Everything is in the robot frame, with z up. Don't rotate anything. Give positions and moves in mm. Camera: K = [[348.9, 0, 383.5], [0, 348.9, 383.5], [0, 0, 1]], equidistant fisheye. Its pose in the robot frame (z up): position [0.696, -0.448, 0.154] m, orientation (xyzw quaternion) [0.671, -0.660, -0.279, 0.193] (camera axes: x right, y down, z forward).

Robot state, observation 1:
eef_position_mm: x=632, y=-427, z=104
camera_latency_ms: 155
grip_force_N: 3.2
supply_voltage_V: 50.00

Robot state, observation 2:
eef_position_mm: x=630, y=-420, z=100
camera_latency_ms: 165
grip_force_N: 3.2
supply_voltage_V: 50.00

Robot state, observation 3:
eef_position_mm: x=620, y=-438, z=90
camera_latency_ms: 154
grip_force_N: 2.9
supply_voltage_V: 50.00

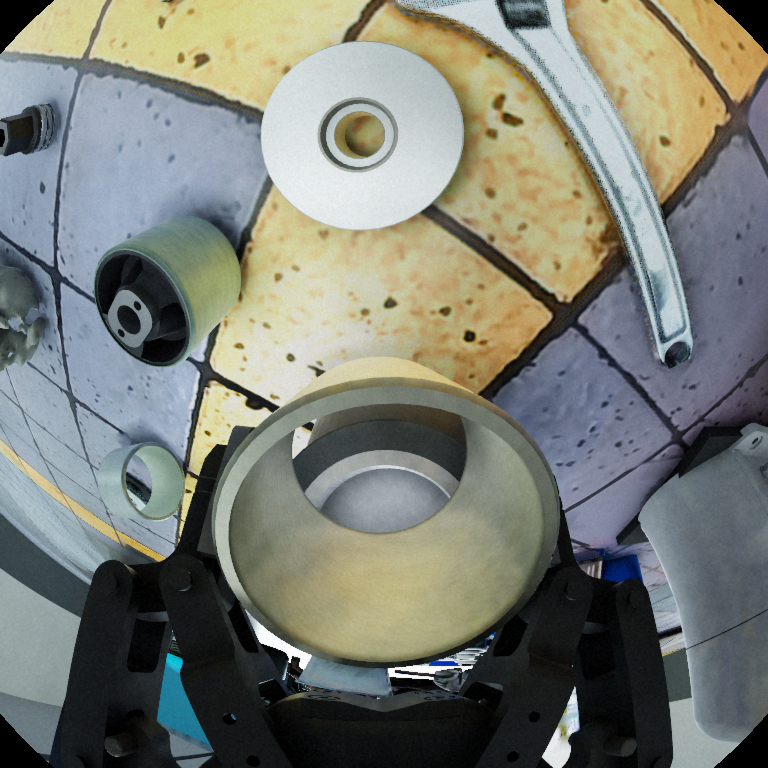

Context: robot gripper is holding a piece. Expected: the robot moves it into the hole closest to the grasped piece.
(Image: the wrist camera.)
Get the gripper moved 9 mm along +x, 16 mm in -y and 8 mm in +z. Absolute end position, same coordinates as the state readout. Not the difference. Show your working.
Now at x=620, y=-438, z=90
Move by x=9, y=-16, z=8
x: 620 + 9 = 629
y: -438 - 16 = -454
z: 90 + 8 = 98
Answer: x=629, y=-454, z=98

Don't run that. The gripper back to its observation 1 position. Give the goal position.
x=632, y=-427, z=104
